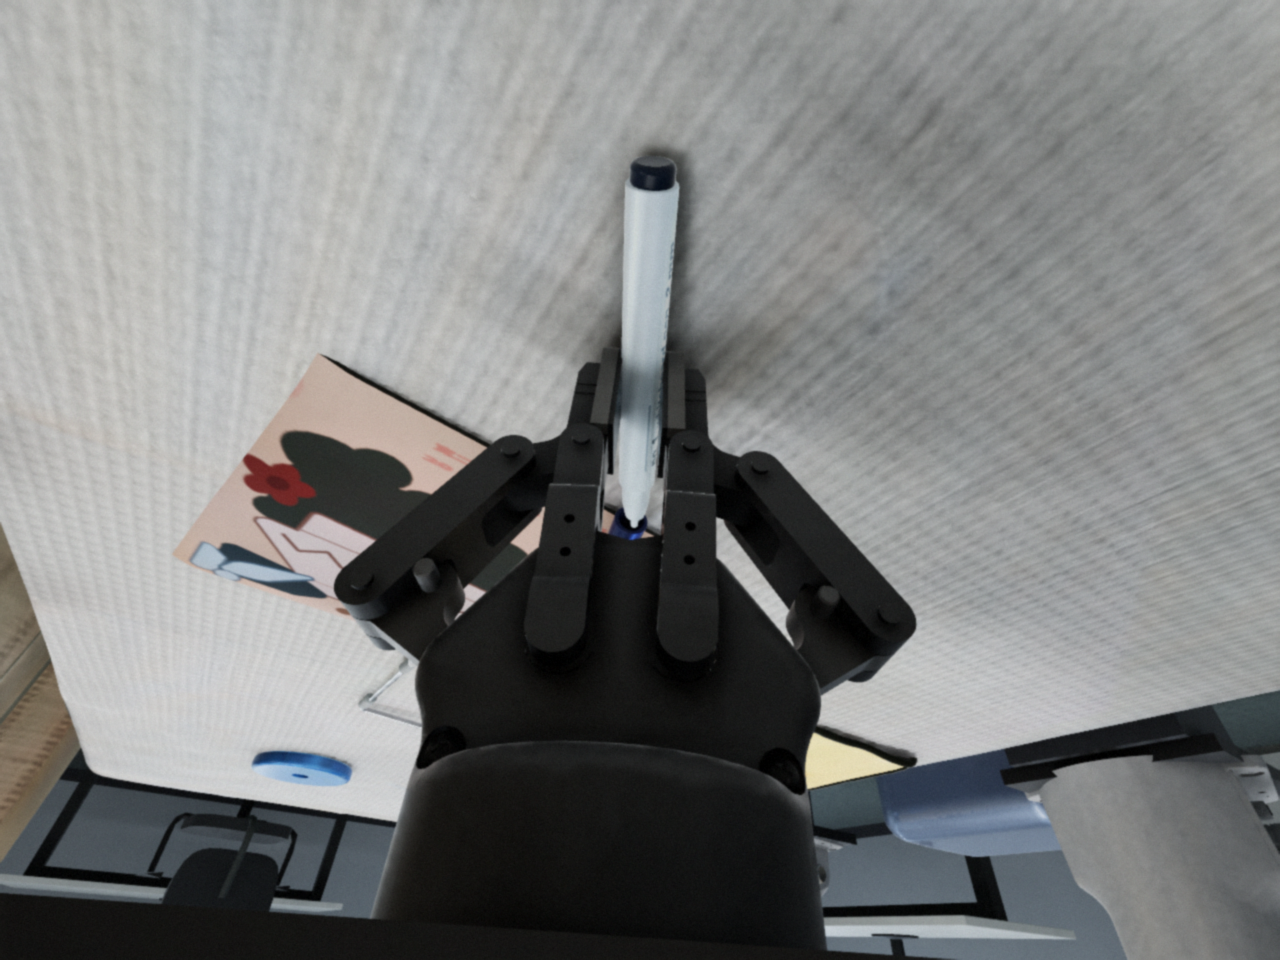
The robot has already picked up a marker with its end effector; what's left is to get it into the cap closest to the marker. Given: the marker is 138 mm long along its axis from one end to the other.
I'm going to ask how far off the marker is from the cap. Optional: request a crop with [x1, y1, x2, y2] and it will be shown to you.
[600, 460, 740, 600]
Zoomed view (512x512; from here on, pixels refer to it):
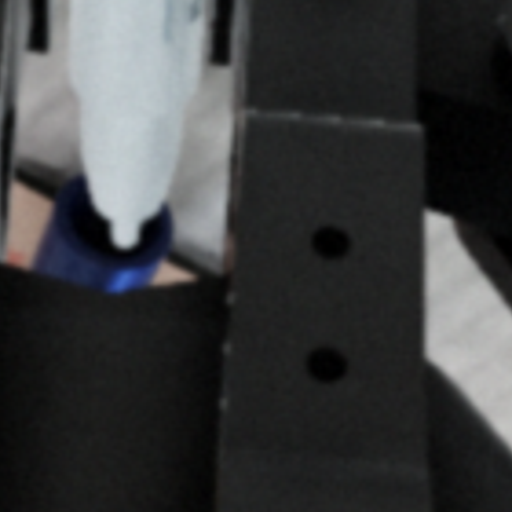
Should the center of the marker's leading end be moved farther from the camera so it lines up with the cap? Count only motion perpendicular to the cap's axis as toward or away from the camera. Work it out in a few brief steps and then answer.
Leading end at [125, 237], cap at [115, 217]
Gap along the axis ≈ 7.4 mm
Pushed straight in, it lands at [108, 274]
Its miss has a component of 53.9 px closer to the camera
Scale that way ≈ 6.69 px/mm
Offset = 53.9 / 6.69 = 8.1 mm
Answer: yes
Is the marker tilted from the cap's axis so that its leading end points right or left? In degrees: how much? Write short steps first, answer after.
Leading end at [125, 237]
30 mm back along its center line: [135, 49]
If it were straight, that would be at [202, 72]
The difference has a component of 70.6 px left
At about 9.67 px/mm, that's 70.6 / 9.67 = 7.3 mm
Its tail end leans asin(7.3 / 30) = 14° that way, so its leading end points right
Answer: 14 deg right
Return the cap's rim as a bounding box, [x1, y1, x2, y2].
[67, 178, 161, 258]
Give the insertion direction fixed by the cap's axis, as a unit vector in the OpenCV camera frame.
[-0.27, 0.63, 0.73]
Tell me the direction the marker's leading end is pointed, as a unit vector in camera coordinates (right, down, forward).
[-0.04, 0.71, 0.71]
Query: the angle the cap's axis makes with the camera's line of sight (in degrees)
39
